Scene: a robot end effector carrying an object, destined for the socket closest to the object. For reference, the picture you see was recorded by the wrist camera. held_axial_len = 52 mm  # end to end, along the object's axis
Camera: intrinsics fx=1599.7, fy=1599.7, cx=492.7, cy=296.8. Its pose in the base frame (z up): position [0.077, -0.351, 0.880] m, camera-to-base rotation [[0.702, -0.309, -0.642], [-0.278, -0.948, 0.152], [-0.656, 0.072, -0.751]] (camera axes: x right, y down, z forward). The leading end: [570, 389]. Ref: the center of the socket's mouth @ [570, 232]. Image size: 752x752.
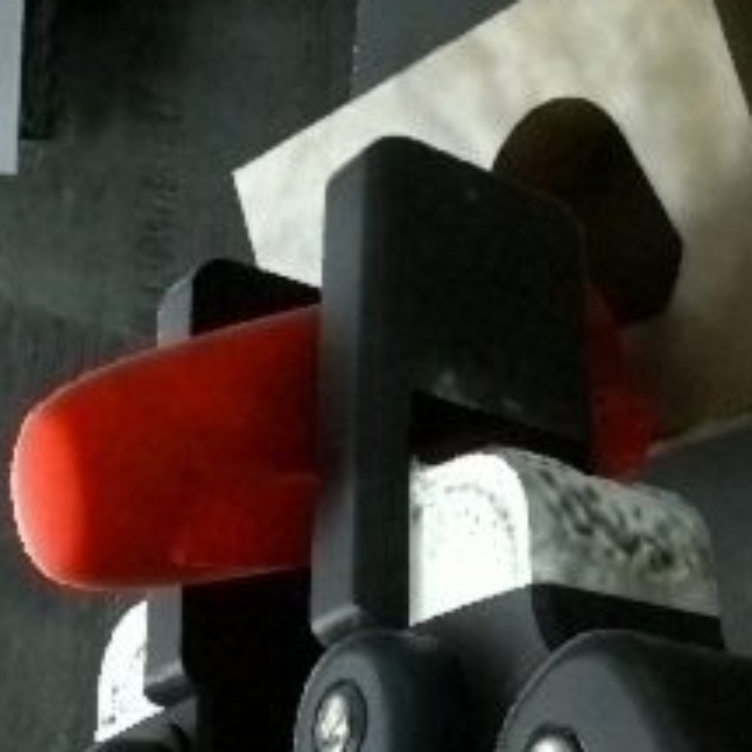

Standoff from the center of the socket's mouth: 1.1 mm
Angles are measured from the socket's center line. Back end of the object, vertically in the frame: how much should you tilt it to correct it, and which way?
2°, up
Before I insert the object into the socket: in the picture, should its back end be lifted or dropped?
Lifted
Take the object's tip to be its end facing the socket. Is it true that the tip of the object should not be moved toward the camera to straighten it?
Yes
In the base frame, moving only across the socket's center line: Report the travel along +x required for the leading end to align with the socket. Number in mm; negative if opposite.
4.2
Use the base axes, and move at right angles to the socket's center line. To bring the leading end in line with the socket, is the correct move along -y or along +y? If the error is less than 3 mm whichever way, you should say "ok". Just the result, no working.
+y
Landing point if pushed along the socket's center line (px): [578, 388]
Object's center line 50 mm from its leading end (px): [65, 499]
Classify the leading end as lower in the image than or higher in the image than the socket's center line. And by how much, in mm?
Lower, 13.9 mm
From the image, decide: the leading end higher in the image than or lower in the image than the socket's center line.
Lower
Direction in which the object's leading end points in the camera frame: [0.72, -0.11, 0.69]
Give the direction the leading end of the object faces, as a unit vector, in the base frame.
[0.10, 0.01, -1.00]
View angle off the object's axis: 44°
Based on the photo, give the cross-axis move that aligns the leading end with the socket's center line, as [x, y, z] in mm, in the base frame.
[4.2, 13.3, 0.0]
